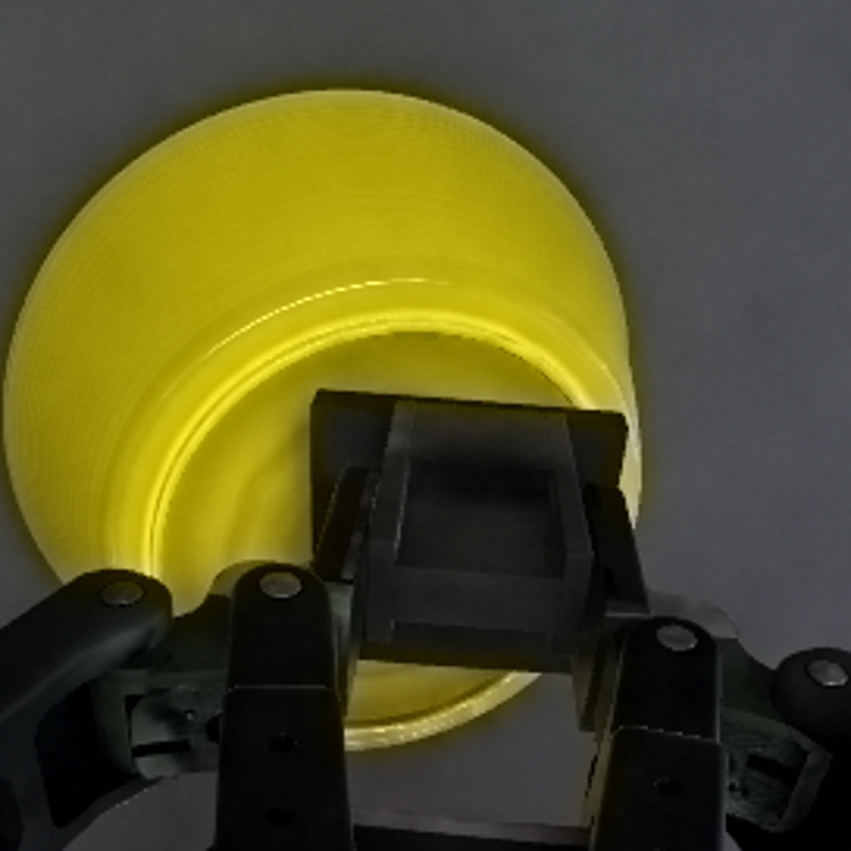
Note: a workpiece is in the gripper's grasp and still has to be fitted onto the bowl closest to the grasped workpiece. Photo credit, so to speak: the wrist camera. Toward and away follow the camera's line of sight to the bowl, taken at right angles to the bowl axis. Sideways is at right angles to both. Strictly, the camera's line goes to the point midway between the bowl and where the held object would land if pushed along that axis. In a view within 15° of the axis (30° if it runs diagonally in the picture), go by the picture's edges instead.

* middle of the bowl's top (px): (392, 546)
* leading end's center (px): (459, 539)
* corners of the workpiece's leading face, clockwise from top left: (316, 387), (624, 411), (581, 668), (315, 649)
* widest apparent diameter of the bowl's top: 545 px
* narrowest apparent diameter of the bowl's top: 453 px
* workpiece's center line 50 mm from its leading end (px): (452, 698)
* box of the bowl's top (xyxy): [112, 276, 639, 752]
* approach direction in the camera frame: [-0.31, -0.43, 0.85]
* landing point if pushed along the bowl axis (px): (435, 502)
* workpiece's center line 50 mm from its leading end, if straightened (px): (557, 696)
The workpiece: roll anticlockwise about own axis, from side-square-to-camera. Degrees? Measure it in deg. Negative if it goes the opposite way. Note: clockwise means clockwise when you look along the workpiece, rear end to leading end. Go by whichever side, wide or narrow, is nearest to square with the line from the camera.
-2
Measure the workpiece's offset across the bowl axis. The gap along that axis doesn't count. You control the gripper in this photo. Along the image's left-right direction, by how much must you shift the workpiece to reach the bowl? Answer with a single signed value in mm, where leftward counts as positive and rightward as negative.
+13 mm
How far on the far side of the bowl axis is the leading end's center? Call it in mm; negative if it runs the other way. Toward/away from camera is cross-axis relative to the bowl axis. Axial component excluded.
-5
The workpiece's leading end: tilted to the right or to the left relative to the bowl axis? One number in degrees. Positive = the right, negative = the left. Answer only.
17
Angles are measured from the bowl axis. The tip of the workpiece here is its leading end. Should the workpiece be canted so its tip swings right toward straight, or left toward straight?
Left
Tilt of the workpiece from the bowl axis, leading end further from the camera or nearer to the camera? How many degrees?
further, 10 deg
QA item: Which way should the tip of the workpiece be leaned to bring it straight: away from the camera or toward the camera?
The tip should be leaned 10° toward the camera.
